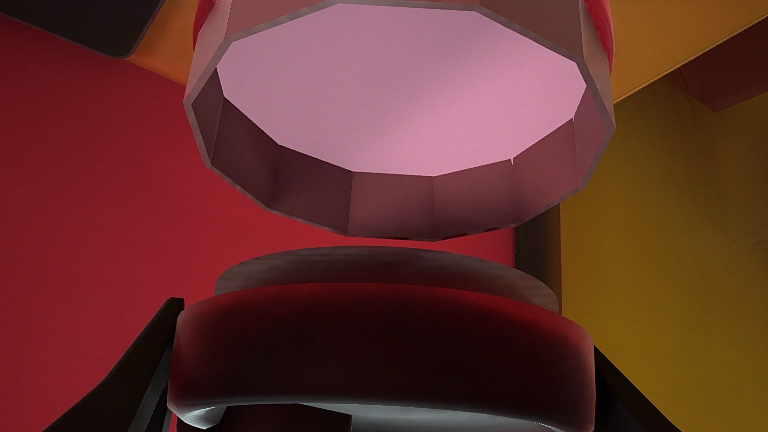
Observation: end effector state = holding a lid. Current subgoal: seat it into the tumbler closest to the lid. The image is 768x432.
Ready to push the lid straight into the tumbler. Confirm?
No. Swing the lid's tail end 6.7° towards the camera, pivoting on its leading end. Shift the lid 0.7 mm right and 33.3 mm towards the camera. Then guide it straight in.

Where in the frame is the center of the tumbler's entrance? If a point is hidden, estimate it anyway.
[397, 147]

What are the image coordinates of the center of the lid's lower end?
[385, 301]

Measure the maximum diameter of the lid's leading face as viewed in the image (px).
342

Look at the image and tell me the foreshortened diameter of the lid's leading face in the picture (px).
92

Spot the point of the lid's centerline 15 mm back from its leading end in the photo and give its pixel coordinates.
[381, 372]

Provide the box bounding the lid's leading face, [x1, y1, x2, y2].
[217, 244, 558, 339]

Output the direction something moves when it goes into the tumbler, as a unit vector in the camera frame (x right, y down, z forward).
[0.05, -0.88, 0.47]

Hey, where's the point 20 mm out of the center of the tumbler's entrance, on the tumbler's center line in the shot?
[392, 243]

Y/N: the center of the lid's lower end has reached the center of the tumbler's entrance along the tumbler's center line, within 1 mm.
no

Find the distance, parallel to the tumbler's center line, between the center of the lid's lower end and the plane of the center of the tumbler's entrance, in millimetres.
17.4 mm

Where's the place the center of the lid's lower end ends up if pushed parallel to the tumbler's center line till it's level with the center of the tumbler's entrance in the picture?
[389, 229]
